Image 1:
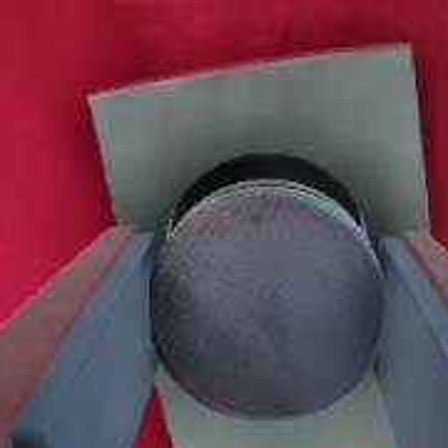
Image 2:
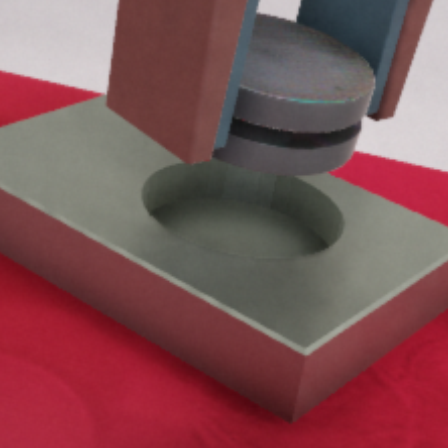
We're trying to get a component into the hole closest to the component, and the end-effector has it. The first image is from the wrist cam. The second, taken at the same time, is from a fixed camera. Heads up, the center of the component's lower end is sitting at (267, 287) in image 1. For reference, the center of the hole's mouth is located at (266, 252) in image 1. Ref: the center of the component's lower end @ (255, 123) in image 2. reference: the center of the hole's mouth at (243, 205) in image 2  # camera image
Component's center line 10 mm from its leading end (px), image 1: (267, 307)
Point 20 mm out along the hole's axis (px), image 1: (267, 296)
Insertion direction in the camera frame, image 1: [-0.02, -0.49, 0.87]
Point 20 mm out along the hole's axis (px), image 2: (263, 95)
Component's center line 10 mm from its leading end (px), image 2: (270, 69)
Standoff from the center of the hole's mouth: 15 mm
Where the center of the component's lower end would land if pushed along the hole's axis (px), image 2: (240, 204)
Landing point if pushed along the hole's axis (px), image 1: (266, 256)
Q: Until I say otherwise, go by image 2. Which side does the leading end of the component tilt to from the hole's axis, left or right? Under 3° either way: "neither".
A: Left
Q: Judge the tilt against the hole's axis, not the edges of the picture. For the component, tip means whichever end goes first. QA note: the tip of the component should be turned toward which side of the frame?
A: Right
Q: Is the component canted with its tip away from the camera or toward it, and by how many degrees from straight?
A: Tip away from the camera, 3°
